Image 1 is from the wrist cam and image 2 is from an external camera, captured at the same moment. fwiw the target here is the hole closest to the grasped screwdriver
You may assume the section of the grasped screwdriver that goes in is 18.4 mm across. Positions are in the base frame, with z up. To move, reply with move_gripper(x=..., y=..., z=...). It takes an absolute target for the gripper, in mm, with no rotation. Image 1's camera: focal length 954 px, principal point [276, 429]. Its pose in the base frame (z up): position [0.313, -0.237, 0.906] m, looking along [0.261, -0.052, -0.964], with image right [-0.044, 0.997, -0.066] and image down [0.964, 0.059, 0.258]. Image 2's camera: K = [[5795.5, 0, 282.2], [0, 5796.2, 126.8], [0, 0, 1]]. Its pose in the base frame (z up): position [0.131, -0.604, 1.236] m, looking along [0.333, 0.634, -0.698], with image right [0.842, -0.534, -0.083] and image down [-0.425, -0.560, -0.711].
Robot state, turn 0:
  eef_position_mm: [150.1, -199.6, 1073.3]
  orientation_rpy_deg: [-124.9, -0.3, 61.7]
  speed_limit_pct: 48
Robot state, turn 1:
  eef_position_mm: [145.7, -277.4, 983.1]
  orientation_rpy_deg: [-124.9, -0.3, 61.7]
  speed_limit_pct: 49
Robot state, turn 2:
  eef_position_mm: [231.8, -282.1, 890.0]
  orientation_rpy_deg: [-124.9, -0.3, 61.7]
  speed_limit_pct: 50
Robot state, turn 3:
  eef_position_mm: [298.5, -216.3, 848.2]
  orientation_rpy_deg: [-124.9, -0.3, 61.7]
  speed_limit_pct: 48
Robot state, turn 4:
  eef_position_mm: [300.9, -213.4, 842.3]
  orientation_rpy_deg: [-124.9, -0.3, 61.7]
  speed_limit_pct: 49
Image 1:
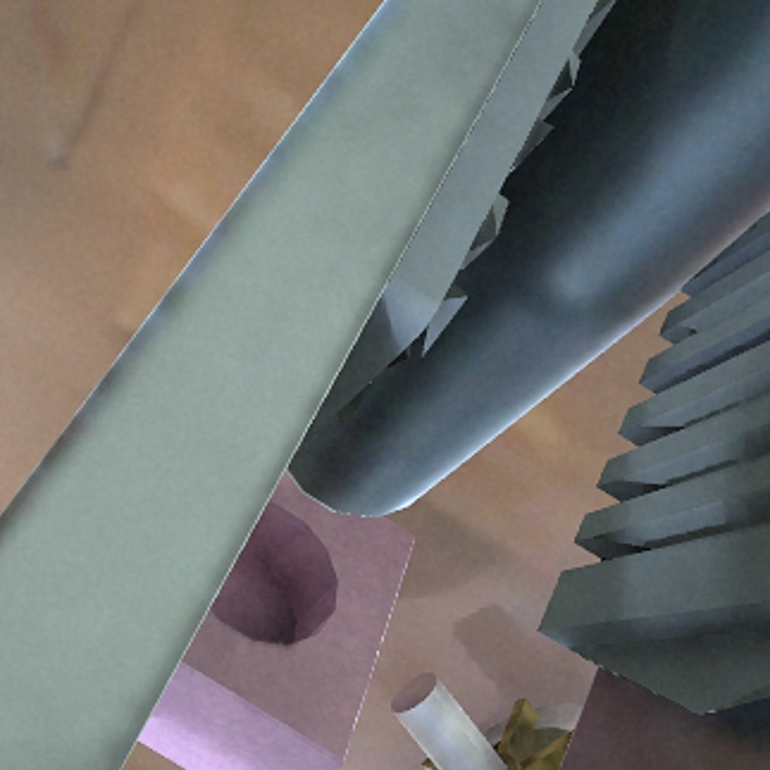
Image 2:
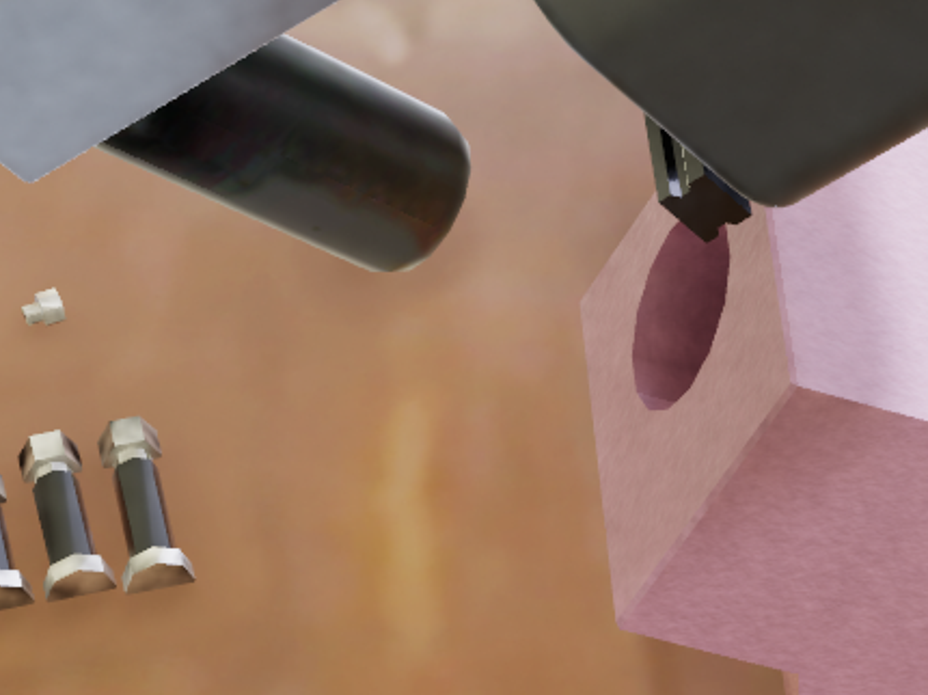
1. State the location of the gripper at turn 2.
[231.8, -282.1, 890.0]
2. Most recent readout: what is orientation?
[-124.9, -0.3, 61.7]
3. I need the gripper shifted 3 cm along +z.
move_gripper(x=300.9, y=-213.4, z=872.3)
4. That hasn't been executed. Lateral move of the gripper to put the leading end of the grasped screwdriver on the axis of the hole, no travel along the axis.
move_gripper(x=299.3, y=-208.3, z=835.1)
